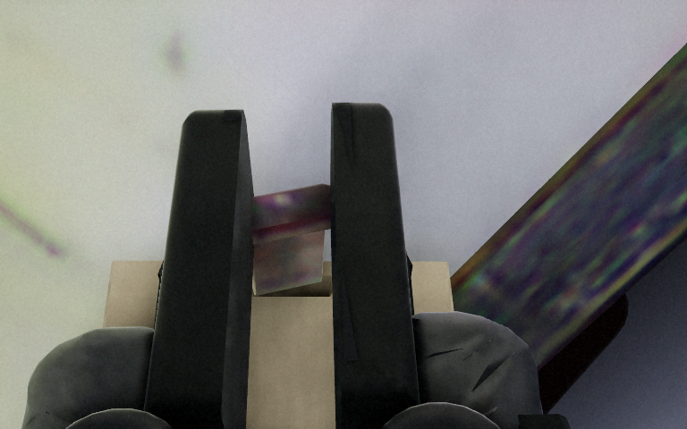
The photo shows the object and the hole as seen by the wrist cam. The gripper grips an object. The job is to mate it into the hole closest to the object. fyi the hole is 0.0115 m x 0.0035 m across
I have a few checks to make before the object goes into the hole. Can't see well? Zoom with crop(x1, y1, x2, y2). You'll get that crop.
crop(230, 160, 400, 330)
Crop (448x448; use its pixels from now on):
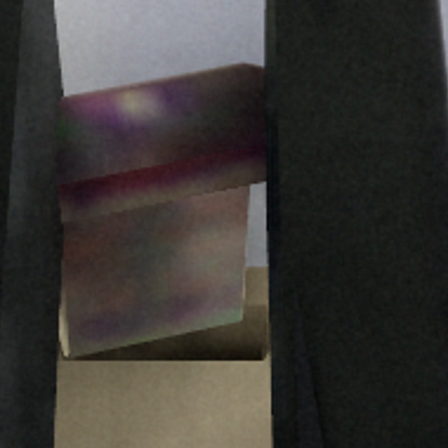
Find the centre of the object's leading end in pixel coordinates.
[151, 327]
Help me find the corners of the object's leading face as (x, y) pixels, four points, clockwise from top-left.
[58, 331], [235, 293], [244, 323], [65, 362]
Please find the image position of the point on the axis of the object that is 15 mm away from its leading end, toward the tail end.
[150, 170]
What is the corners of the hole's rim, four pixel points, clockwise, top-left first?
[60, 304], [267, 305], [269, 361], [58, 361]
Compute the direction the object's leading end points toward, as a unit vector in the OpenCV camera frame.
[-0.05, 0.58, 0.81]
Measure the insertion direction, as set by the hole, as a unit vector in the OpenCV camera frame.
[-0.06, 0.55, 0.83]
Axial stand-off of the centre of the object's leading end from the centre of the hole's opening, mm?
1.0 mm
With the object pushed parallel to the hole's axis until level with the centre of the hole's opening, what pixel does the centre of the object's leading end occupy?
[151, 335]
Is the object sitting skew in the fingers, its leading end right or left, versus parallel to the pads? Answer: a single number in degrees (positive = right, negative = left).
-2
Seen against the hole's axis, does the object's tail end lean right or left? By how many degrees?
1 deg left
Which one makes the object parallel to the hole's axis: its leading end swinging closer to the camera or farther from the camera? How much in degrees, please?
2 deg farther
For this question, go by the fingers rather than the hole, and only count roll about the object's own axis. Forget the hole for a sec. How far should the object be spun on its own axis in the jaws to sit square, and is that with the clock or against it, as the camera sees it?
14 degrees with the clock
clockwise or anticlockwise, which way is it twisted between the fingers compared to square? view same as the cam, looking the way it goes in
anticlockwise
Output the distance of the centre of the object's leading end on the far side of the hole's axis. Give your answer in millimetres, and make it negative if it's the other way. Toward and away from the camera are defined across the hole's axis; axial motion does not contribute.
-0.2
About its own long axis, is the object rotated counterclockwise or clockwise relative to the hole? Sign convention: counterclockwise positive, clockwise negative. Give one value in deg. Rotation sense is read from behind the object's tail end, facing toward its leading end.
14
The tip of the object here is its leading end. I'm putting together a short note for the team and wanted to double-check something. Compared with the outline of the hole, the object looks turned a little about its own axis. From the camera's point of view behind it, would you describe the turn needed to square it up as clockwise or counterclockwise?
Clockwise
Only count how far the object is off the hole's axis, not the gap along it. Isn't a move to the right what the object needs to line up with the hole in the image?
Yes
